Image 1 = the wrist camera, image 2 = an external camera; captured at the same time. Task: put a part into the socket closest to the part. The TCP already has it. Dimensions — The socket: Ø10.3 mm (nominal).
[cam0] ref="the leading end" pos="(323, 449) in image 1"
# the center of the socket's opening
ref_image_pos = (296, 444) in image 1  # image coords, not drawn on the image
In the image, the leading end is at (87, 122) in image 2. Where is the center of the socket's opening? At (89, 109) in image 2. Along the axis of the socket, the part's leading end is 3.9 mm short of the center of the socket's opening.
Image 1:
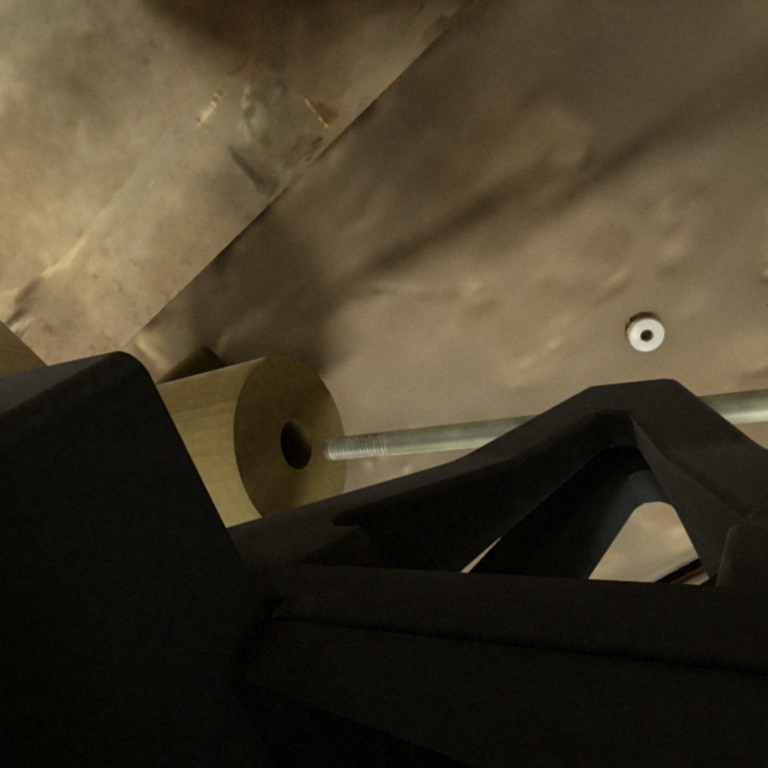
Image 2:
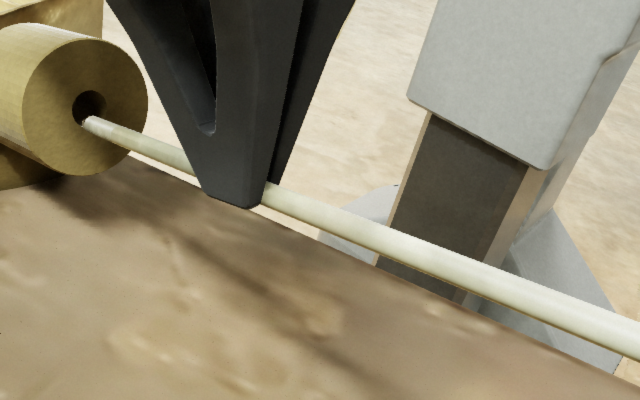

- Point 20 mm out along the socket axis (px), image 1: (380, 429)
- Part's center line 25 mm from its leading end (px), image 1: (432, 438)
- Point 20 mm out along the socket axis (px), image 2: (132, 125)
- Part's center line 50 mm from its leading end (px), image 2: (202, 168)
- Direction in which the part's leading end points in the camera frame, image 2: [-0.72, -0.27, 0.64]
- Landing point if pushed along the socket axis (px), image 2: (79, 119)
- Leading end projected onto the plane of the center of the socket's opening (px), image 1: (307, 452)

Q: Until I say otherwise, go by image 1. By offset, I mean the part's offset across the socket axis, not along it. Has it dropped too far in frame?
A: Yes

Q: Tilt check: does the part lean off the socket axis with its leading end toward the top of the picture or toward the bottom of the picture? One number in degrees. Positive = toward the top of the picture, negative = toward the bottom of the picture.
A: +3

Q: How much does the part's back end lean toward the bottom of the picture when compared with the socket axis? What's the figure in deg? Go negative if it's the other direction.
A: +3

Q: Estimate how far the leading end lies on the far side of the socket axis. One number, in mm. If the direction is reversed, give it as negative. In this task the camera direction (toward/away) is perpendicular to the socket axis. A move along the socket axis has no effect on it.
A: +3.4

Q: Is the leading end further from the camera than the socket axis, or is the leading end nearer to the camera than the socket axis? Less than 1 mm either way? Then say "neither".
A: Further

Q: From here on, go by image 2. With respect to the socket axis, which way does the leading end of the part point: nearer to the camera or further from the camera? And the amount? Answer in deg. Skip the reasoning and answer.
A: Further, 3 degrees

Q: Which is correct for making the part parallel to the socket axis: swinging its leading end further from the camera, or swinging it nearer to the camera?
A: Nearer

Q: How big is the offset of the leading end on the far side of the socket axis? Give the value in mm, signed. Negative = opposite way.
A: -1.8

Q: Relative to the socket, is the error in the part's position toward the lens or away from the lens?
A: Toward the lens
